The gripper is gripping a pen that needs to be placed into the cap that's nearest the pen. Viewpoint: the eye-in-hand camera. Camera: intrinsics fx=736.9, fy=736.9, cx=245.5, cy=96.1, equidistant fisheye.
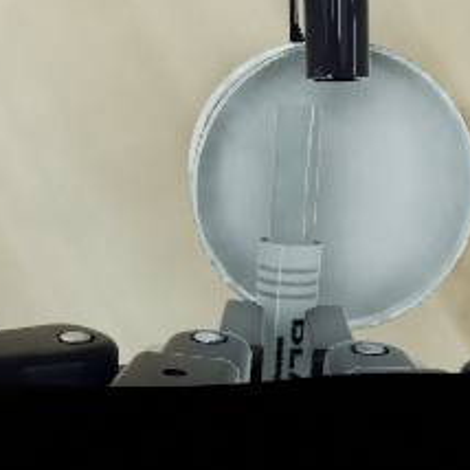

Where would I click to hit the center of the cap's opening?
(337, 79)

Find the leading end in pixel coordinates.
(299, 105)

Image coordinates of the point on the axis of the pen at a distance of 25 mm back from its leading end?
(291, 233)

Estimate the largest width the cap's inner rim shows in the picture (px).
52 px

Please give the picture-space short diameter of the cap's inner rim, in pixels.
4 px

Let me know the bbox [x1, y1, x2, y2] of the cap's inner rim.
[311, 77, 363, 81]

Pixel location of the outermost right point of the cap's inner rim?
(364, 79)

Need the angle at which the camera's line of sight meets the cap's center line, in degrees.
86°

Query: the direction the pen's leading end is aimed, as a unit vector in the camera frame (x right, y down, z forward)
[0.06, -1.00, 0.06]

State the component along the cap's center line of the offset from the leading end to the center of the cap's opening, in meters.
0.0051 m

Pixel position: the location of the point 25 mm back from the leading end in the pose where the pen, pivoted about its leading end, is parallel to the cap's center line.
(300, 233)

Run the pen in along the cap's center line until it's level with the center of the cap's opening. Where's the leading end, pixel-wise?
(298, 79)

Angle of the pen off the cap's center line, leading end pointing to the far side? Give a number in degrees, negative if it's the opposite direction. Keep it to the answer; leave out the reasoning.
1

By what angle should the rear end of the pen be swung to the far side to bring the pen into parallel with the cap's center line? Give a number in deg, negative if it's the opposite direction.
1

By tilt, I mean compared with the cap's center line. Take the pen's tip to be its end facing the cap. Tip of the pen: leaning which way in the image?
Right

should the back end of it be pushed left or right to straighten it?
right

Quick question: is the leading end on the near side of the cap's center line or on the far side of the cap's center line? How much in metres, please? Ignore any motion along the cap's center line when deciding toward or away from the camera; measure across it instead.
Can't tell exactly from this view: probably between 0.0090 m to the near side and 0.0150 m to the far side. I'd look again from closer, or from another side.
